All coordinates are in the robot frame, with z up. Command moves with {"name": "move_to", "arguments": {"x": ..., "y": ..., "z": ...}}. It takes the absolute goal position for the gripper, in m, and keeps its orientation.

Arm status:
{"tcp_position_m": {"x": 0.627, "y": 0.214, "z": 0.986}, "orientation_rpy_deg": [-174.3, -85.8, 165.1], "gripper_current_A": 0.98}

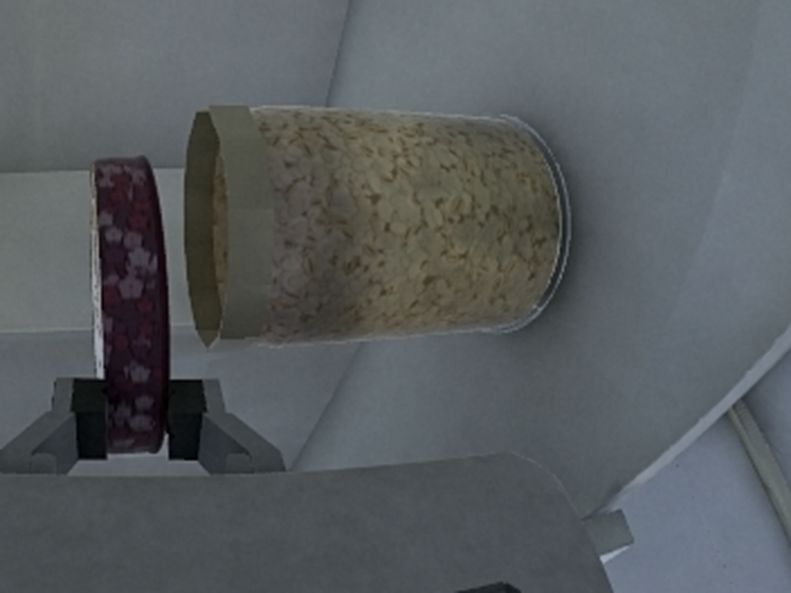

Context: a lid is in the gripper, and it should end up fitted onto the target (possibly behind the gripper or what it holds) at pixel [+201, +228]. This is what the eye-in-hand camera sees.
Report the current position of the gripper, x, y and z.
{"x": 0.627, "y": 0.214, "z": 0.986}
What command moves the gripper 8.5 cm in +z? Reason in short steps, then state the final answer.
Now at {"x": 0.627, "y": 0.214, "z": 0.986}
Move by {"x": 0.000, "y": 0.000, "z": 0.085}
x: 0.627 + 0.000 = 0.627
y: 0.214 + 0.000 = 0.214
z: 0.986 + 0.085 = 1.071
Answer: {"name": "move_to", "arguments": {"x": 0.627, "y": 0.214, "z": 1.071}}
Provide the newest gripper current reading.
0.98 A
